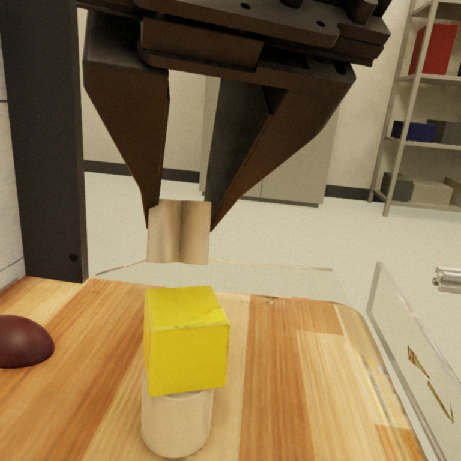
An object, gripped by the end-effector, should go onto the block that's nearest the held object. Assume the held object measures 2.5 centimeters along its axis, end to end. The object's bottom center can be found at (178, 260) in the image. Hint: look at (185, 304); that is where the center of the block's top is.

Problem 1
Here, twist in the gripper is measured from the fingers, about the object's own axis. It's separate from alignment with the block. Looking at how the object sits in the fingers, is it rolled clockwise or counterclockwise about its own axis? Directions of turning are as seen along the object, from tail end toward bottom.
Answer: clockwise
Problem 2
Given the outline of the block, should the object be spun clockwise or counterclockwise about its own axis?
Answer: counterclockwise
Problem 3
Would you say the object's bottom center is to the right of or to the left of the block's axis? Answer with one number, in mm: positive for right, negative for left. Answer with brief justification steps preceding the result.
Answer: Bottom at (178, 260), block at (185, 304)
Gap along the axis ≈ 9.2 mm
Pushed straight on, it lands at (178, 280)
Its miss has a component of 8.3 px left
Scale that way ≈ 2.48 px/mm
Offset = 8.3 / 2.48 = 3.3 mm
Answer: -3.3
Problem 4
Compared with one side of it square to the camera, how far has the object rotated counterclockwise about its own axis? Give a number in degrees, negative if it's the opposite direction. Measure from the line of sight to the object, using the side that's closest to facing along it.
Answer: -3
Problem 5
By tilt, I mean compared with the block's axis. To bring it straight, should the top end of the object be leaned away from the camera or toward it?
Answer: Lean it 18 degrees toward the camera.
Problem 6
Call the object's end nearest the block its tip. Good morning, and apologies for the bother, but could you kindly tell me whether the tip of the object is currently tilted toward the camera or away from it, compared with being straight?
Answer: Toward
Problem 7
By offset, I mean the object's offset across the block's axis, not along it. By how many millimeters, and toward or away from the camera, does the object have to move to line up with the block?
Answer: 19.8 mm toward the camera.
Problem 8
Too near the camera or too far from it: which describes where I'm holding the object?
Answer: Too far from it.
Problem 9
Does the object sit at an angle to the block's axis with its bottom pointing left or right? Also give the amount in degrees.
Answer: 0°
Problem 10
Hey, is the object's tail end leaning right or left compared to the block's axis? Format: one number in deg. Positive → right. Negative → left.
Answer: 0
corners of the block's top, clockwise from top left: (144, 287), (212, 284), (230, 322), (150, 329)
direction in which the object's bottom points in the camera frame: [-0.05, 1.00, 0.02]
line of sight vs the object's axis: 84°
